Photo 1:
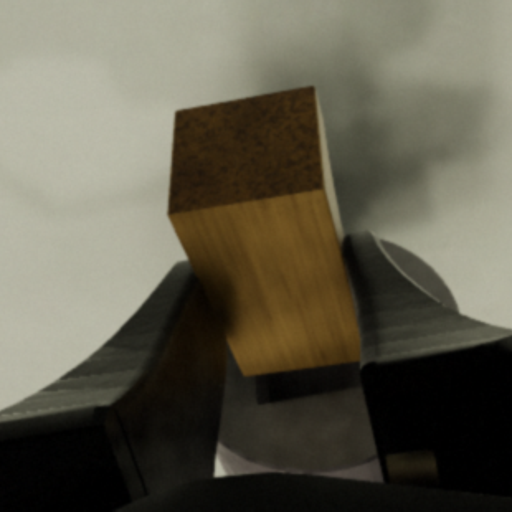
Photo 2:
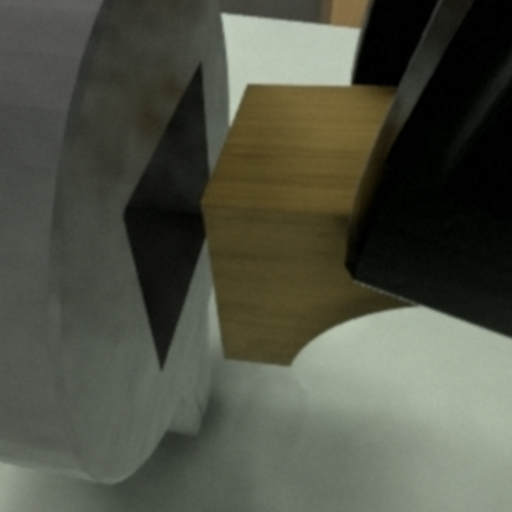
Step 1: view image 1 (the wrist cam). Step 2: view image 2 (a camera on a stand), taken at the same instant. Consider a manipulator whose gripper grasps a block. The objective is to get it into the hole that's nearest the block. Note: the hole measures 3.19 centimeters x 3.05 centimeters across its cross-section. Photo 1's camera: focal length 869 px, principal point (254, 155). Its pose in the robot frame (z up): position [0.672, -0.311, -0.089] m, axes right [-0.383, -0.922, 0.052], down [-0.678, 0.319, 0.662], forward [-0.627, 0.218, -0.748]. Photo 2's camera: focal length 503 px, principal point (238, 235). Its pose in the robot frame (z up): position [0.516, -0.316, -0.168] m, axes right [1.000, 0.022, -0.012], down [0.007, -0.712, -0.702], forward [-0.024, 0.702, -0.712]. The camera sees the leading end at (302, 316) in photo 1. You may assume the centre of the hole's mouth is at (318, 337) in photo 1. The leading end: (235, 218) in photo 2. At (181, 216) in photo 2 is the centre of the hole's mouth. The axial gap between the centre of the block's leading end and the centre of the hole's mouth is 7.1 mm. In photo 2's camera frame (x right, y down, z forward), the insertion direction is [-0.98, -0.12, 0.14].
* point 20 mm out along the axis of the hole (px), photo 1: (302, 285)
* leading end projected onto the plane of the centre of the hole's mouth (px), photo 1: (307, 334)

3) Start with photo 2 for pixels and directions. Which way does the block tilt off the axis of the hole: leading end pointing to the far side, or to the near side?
far side

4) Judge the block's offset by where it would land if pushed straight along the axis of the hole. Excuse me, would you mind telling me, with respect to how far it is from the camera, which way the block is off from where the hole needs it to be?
Too far from the camera

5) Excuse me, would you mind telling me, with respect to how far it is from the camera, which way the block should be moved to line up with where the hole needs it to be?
Nearer the camera
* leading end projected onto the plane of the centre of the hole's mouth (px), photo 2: (186, 212)

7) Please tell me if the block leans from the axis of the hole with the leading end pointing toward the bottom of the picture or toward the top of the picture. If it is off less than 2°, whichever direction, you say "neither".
down

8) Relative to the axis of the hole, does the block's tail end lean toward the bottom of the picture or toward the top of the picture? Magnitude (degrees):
3° up
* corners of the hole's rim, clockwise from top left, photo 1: (249, 300), (374, 276), (396, 380), (257, 405)
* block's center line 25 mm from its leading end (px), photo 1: (280, 252)
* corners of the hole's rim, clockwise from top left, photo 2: (201, 58), (212, 217), (161, 374), (121, 214)
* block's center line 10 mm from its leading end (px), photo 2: (306, 223)
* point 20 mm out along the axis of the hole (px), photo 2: (327, 234)

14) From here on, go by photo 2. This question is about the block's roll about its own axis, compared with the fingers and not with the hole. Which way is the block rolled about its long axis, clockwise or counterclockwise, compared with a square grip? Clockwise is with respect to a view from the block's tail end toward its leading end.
clockwise

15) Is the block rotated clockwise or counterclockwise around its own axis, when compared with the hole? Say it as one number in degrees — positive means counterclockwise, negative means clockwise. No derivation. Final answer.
-4

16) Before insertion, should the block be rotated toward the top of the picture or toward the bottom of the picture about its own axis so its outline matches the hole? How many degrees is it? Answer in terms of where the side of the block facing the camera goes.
4° down
